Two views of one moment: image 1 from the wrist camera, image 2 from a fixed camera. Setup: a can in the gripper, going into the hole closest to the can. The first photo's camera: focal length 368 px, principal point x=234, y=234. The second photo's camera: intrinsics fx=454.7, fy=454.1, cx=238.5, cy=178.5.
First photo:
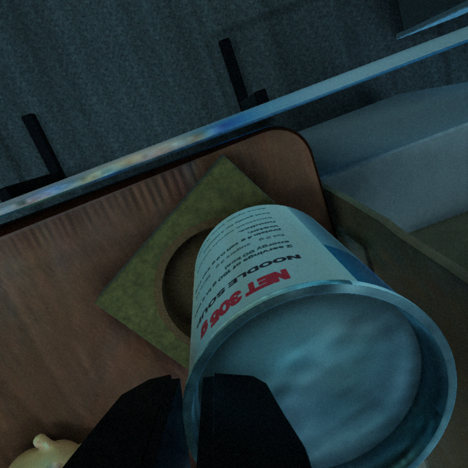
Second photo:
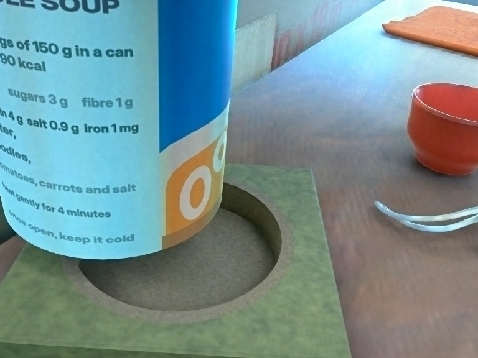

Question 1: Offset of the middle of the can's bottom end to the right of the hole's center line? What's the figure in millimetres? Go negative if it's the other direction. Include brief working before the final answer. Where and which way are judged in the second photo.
Leading end at x=118, y=189, hole at x=180, y=231
Gap along the axis ≈ 11.9 mm
Pushed straight in, it lands at x=121, y=220
Its miss has a component of 58.4 px left
Scale that way ≈ 3.27 px/mm
Offset = 58.4 / 3.27 = 17.9 mm
=> -17.9
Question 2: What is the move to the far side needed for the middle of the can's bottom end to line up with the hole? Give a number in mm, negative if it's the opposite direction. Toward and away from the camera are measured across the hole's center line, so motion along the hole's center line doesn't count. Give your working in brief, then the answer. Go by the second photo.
The second photo: leading end at x=118, y=189, hole at x=180, y=231
The first photo: leading end at x=266, y=274, hole at x=229, y=289
Let g be the gap along the axis, d the offset away from the second photo's camera, and s the offset to the right in the second photo
s ≈ -17.9 mm
In the second photo it looks 12.8 mm out along the axis: 0.77 g + 0.64 d + 0.05 s = 12.8
In the first photo it looks 16.8 mm across the axis (right is positive): 0.78 d - 0.63 s = 16.8
Solving: g = 11.9 mm, d = 7.1 mm
=> -7.1
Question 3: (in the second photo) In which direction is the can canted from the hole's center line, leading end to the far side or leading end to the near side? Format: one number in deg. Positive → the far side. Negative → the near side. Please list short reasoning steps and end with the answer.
If it were straight, the can would be seen about 56° from end-on
It's seen about 56° from end-on
Its back end leans 56 - 56 = 0°
=> 0
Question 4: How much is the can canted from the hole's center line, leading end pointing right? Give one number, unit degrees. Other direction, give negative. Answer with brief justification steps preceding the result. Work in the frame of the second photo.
Leading end at x=118, y=189
50 mm back along its center line: x=107, y=18
If it were straight, that would be at x=102, y=18
The difference has a component of 4.4 px right
At about 4.3 px/mm, that's 4.4 / 4.3 = 1.0 mm
Its back end leans asin(1.0 / 50) = 1° that way, so its leading end points left
=> -1
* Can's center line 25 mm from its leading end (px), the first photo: x=277, y=301
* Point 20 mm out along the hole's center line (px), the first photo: x=233, y=309
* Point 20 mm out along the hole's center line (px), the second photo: x=180, y=176
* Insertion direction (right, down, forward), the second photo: [-0.07, 0.84, 0.54]
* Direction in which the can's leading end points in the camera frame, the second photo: [-0.08, 0.84, 0.53]
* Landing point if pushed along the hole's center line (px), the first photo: x=262, y=264
